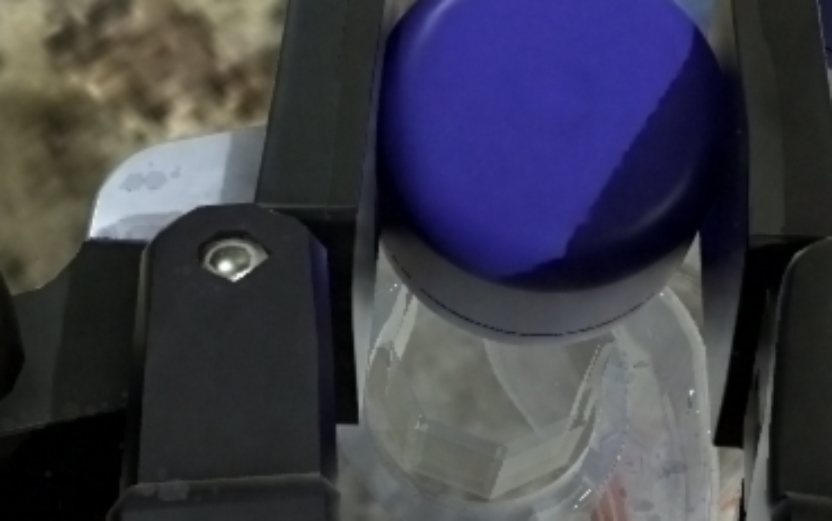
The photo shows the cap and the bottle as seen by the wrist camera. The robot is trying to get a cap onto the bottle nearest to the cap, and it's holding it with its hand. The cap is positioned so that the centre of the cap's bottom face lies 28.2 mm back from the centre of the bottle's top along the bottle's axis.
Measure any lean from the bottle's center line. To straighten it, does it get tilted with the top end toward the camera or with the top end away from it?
Top away
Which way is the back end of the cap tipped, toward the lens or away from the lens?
Toward the lens
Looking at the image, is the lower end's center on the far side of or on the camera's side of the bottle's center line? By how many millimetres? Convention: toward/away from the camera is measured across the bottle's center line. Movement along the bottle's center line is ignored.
6 mm to the far side
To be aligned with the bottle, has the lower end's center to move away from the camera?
no
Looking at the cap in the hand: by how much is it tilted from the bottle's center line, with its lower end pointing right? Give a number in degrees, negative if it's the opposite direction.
1.2
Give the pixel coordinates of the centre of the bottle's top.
[497, 342]
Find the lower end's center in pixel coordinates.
[534, 186]
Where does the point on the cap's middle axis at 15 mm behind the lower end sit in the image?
[547, 125]
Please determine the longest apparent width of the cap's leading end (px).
331
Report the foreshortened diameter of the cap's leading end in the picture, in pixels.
310
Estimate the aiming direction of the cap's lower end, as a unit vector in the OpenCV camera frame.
[-0.08, 0.37, 0.93]
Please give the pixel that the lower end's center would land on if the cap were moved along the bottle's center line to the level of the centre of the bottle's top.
[505, 290]
